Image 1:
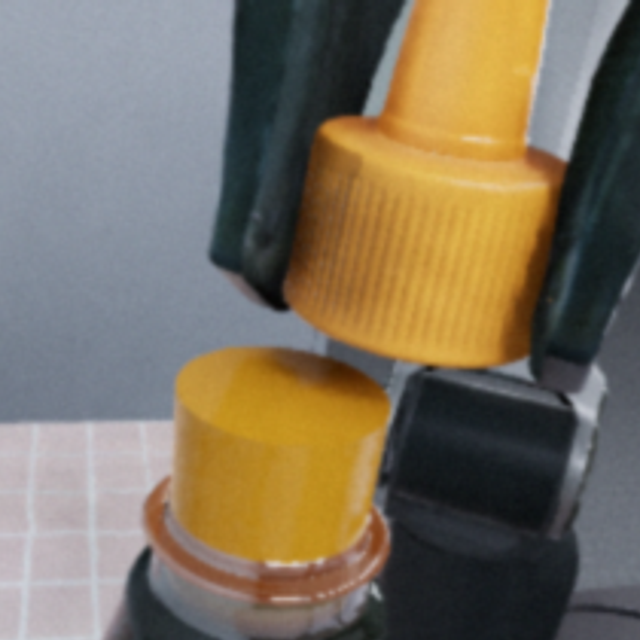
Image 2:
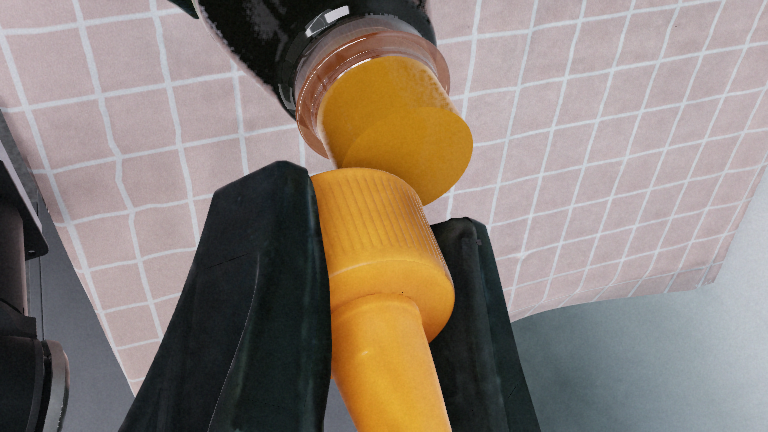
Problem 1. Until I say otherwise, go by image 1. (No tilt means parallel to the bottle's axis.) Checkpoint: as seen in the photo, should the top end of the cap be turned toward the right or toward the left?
left
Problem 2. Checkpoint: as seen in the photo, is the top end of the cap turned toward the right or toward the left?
right
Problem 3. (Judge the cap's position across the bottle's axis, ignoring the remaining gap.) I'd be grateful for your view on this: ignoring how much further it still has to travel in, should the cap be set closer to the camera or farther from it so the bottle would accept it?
closer
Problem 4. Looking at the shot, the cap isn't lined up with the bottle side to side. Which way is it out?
Right
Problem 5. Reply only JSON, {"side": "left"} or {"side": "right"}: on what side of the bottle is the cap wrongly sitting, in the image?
{"side": "right"}
